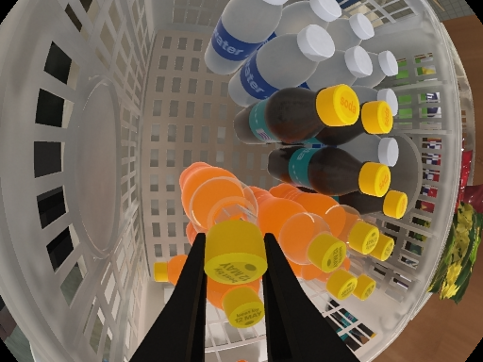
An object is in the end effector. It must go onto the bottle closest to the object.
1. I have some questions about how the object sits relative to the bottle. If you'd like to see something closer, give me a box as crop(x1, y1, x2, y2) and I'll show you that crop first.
crop(160, 180, 270, 290)
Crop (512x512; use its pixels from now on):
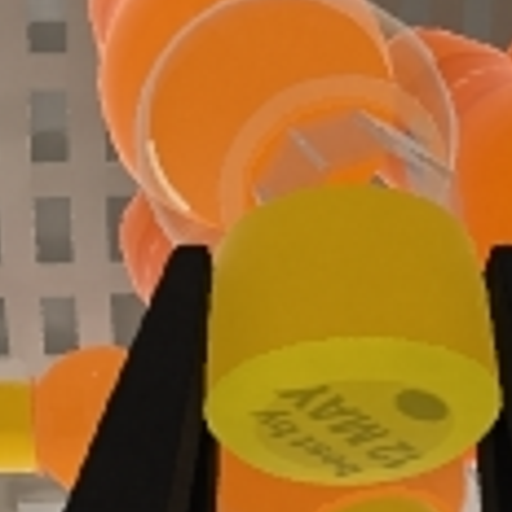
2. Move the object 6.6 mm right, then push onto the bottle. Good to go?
Not yet. Swing the object's rear end 14° right and 26° up in the image, pivoting on its leading end. Then make that move, and push it straight on.
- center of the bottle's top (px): [378, 235]
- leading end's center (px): [345, 272]
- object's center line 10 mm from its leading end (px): [349, 351]
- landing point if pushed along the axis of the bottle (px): [323, 242]
